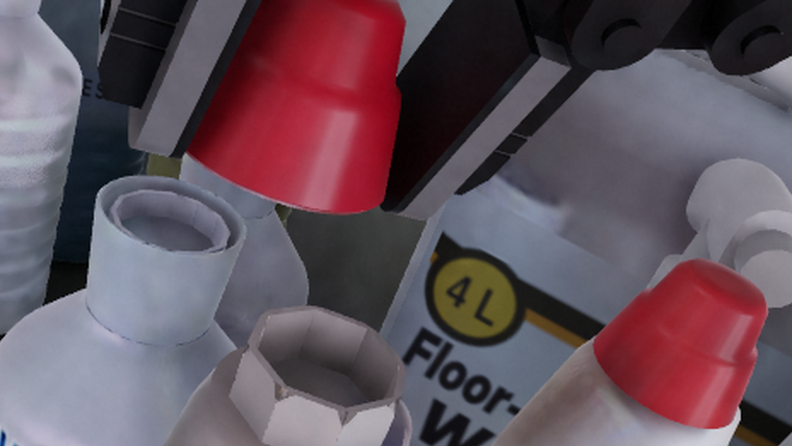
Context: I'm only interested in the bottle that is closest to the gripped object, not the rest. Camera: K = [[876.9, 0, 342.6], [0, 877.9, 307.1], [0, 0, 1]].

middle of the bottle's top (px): (329, 354)
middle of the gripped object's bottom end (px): (277, 159)
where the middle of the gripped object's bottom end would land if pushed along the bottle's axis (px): (232, 303)
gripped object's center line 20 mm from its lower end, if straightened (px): (316, 35)

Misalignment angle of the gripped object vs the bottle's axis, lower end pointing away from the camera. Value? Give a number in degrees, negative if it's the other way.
-4.3

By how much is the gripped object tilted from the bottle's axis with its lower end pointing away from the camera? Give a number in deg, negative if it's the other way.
-4.3

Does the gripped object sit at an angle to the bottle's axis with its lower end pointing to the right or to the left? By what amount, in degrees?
left, 2.0 deg

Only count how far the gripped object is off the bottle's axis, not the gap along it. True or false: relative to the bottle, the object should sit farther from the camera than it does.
False
